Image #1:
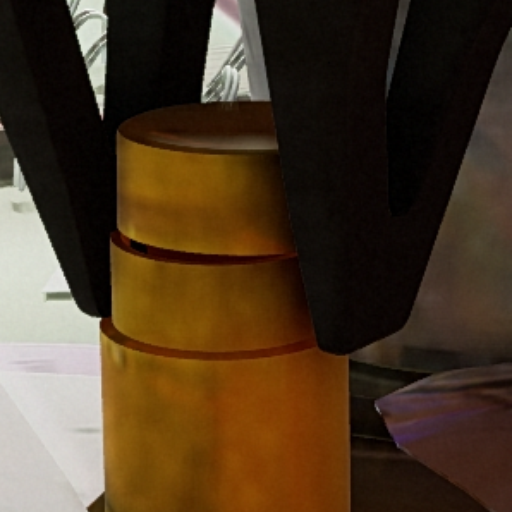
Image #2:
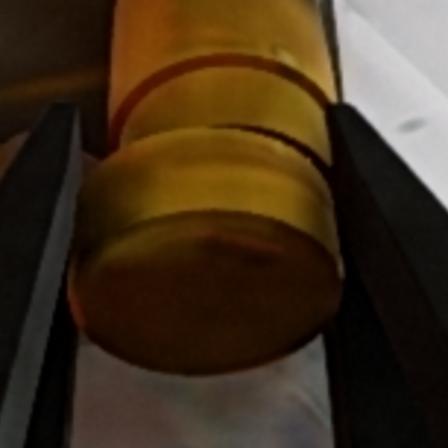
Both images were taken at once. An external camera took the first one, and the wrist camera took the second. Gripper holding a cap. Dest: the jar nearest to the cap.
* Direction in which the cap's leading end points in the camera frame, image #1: [0.03, 0.98, 0.20]
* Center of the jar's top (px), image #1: x=221, y=233
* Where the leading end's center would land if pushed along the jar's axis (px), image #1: x=247, y=234
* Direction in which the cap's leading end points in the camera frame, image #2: [-0.02, -0.71, 0.70]
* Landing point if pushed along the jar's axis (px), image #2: x=202, y=214
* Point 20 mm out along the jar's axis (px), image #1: x=217, y=56
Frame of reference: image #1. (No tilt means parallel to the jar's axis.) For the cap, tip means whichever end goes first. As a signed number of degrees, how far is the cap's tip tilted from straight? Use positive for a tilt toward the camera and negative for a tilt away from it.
+3°
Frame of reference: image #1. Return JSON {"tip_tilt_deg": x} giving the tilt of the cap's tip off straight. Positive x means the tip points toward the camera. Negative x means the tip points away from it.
{"tip_tilt_deg": 3}
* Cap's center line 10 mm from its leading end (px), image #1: x=247, y=135
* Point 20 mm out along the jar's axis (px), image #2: x=237, y=354
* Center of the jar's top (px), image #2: x=229, y=209
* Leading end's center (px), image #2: x=202, y=222
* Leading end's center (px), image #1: x=247, y=224
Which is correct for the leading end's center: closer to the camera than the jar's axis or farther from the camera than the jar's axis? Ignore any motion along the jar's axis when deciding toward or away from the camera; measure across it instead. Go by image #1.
Closer
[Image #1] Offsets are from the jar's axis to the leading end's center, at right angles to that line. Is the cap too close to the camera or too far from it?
Too close
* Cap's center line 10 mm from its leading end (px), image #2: x=206, y=294
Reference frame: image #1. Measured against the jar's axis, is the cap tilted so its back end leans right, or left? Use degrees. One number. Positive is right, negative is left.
+1
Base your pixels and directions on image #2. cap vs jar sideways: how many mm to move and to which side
3 mm, right
